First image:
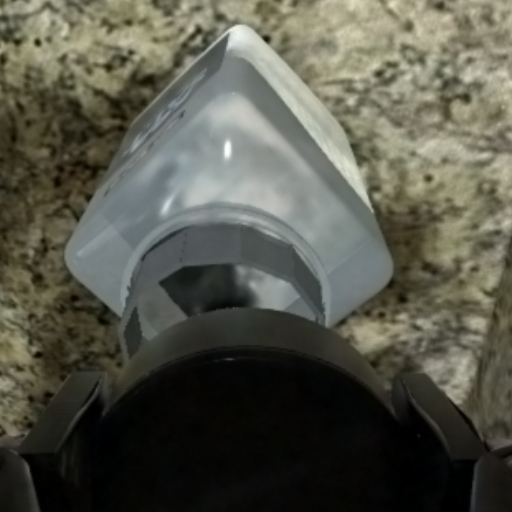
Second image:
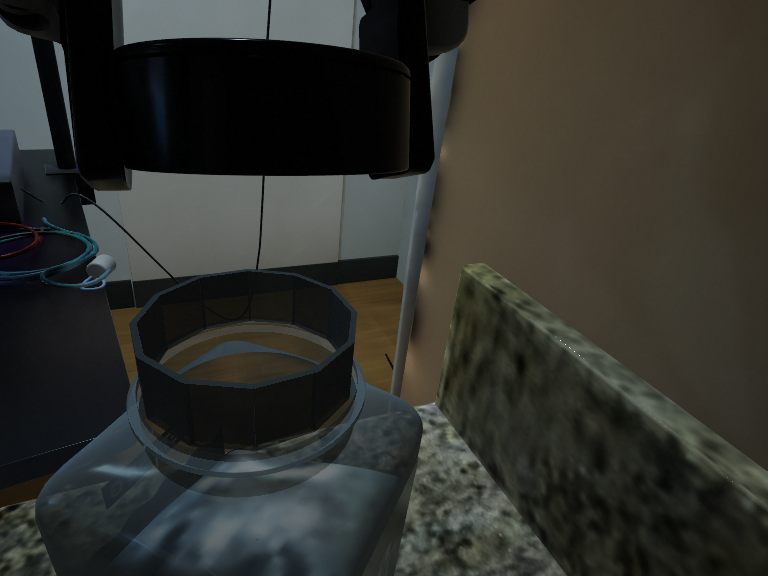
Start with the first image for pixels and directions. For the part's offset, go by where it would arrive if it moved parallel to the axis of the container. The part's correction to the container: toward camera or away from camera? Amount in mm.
Away from camera, 3.7 mm.
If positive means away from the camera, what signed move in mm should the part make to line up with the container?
+3.7 mm
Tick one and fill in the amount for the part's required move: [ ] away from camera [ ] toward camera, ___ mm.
Away from camera, 3.7 mm
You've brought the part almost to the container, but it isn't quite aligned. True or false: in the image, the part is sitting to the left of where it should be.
False
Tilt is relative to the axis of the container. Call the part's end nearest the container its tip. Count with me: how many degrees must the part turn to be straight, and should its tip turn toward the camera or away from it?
12 degrees, toward the camera.
